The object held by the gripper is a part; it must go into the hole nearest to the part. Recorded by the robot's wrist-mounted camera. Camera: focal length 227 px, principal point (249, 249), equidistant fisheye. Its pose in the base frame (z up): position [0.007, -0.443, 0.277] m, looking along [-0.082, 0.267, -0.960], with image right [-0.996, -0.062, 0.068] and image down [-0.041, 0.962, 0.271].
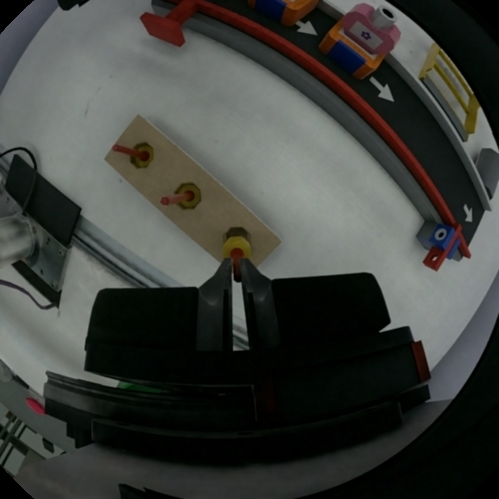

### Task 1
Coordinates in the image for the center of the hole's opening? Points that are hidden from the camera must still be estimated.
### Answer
(237, 240)

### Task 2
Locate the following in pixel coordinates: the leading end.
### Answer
(236, 242)

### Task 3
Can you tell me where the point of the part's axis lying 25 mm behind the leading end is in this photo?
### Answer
(236, 252)

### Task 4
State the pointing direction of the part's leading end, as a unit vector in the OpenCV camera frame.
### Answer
[-0.07, -0.33, 0.94]

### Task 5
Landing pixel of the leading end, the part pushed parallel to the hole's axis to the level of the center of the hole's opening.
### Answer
(236, 239)

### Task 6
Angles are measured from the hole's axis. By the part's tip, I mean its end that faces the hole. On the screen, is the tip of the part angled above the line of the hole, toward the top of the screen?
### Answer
Yes

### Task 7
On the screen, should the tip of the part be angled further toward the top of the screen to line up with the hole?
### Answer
No

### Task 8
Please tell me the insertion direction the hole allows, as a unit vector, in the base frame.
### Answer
[0.00, 0.00, -1.00]

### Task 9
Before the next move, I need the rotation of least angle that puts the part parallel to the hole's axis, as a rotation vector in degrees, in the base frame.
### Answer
[4, 0, 0]

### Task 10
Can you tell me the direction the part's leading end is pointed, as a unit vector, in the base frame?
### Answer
[0.01, -0.07, -1.00]

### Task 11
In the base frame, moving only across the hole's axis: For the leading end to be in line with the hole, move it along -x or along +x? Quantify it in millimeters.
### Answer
0.9 mm -x

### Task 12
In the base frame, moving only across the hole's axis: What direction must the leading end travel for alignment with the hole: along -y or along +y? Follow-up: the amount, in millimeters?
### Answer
0.6 mm +y
